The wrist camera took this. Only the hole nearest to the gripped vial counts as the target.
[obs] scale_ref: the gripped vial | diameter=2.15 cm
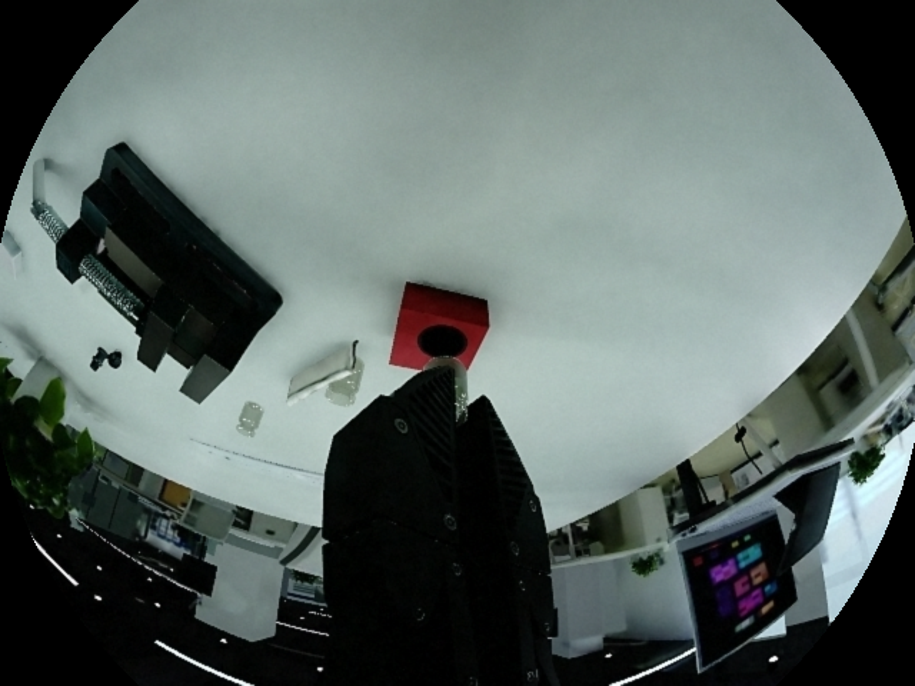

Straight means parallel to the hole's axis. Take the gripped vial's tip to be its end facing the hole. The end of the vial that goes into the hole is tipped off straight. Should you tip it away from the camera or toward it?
toward

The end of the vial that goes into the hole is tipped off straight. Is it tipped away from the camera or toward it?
away

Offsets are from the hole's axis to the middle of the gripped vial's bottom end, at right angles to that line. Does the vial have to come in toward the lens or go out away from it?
in

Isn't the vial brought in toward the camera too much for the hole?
No

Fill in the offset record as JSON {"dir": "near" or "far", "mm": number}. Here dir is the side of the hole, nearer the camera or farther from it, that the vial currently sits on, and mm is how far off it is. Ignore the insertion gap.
{"dir": "far", "mm": 3.3}

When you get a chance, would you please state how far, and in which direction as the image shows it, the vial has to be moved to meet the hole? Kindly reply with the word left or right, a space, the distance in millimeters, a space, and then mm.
left 2.1 mm
